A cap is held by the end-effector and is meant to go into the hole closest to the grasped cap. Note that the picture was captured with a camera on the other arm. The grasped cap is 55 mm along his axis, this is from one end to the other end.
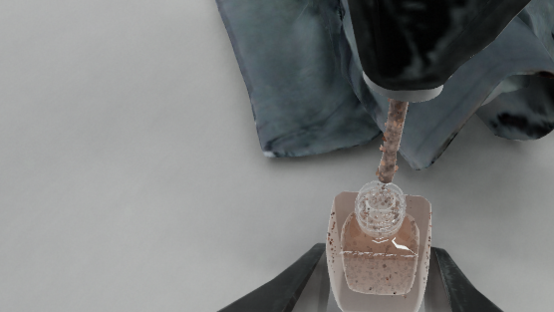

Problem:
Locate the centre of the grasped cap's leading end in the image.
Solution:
(383, 179)
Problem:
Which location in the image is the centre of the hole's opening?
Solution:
(380, 197)
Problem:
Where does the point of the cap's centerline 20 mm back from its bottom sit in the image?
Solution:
(397, 102)
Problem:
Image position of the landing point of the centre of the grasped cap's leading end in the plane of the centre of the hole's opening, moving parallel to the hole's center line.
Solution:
(383, 195)
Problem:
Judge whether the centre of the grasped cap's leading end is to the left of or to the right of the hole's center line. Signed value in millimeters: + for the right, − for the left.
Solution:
+0.6
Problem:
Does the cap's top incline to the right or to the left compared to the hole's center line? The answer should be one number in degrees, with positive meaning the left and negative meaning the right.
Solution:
-6
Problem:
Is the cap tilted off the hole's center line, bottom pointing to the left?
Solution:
yes
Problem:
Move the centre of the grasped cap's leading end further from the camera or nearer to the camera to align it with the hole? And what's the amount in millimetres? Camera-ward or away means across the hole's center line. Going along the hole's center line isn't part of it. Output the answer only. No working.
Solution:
nearer, 0.5 mm
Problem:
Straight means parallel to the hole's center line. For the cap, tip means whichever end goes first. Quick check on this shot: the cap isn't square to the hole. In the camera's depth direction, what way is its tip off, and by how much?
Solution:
Toward the camera, 9°
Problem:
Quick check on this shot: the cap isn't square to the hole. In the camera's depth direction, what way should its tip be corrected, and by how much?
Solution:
Away from the camera, 9°
